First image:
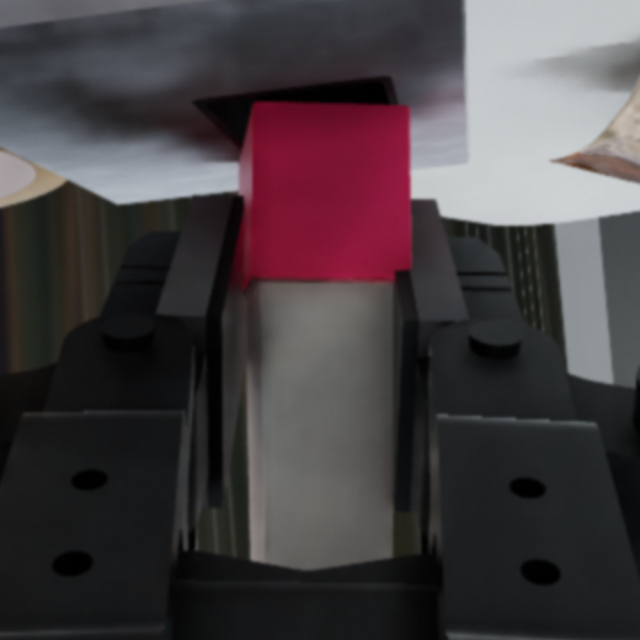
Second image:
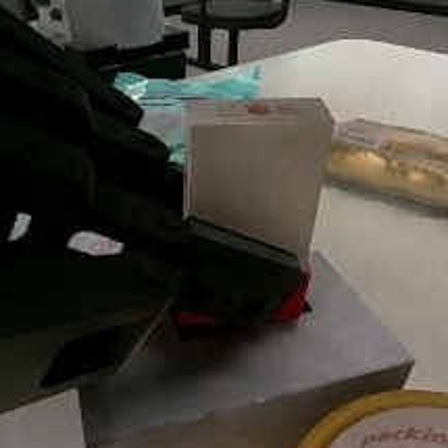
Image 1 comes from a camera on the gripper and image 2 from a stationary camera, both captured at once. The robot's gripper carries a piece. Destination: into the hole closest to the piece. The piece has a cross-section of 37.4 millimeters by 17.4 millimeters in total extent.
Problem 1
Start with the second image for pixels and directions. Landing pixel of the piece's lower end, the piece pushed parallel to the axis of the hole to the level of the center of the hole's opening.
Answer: x=236, y=303

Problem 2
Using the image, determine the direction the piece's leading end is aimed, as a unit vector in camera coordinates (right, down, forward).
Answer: [-0.02, 0.70, 0.71]

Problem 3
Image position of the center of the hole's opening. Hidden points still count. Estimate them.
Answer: x=237, y=303

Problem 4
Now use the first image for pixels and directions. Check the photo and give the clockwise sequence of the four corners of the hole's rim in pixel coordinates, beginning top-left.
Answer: x=203, y=103, x=382, y=80, x=403, y=147, x=263, y=164

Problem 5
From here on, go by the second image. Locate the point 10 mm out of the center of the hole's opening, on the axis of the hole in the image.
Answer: x=238, y=279

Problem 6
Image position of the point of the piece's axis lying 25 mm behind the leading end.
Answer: x=243, y=241

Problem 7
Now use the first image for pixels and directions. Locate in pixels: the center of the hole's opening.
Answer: x=315, y=128

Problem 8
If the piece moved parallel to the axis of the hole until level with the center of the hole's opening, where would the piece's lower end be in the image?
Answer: x=314, y=127

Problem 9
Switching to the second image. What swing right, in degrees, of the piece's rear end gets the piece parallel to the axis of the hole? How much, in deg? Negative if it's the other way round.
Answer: -2

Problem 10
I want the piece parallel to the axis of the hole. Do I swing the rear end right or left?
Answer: left

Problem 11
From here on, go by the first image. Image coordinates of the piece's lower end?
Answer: x=315, y=136

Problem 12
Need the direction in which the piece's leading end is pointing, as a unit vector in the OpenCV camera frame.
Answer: [0.00, -0.98, 0.20]

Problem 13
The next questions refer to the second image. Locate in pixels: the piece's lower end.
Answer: x=236, y=300

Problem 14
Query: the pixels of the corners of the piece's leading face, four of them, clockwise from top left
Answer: x=177, y=284, x=288, y=279, x=300, y=318, x=179, y=324

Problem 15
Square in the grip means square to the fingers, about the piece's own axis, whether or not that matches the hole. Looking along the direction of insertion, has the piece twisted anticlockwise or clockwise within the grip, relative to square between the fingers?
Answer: clockwise

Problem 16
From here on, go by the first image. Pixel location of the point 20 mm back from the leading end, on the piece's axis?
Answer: x=314, y=298

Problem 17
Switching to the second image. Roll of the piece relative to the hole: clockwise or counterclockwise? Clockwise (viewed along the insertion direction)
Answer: clockwise

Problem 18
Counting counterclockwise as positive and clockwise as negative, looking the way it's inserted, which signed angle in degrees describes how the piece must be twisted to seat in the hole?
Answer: 13°

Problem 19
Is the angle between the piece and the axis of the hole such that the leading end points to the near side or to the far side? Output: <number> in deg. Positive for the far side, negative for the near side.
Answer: 6

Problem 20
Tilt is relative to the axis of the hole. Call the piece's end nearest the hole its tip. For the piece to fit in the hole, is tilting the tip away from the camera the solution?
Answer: No
